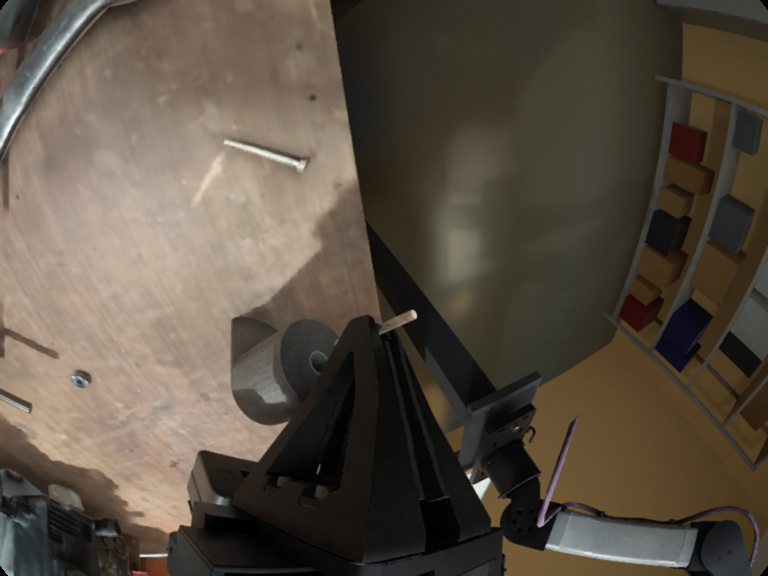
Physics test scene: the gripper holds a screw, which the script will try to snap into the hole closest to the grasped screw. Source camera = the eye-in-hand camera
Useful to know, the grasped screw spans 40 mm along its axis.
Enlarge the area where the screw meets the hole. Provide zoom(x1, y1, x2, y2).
zoom(270, 330, 370, 430)
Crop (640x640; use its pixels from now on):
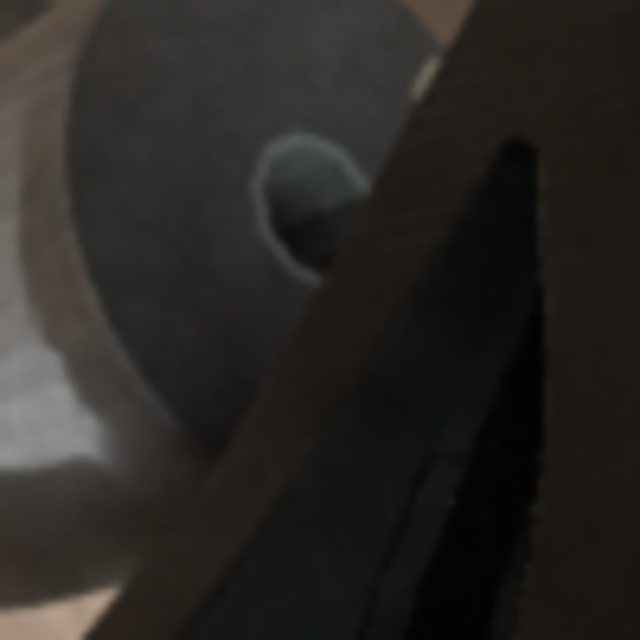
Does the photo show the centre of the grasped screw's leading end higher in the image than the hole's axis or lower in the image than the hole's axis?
higher
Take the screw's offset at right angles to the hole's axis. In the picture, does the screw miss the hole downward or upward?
It misses upward in the picture.
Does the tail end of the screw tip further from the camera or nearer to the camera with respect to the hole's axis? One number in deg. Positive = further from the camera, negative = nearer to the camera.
-7
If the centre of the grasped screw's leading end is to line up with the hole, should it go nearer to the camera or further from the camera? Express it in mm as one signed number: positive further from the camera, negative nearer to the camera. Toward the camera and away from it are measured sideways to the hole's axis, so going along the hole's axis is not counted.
1.7
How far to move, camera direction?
1.7 mm away from the camera.
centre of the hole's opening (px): (318, 211)
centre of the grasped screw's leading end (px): (451, 108)
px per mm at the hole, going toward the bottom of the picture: 14.1
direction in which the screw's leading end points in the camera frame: [-0.70, 0.39, 0.60]
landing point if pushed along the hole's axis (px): (287, 185)
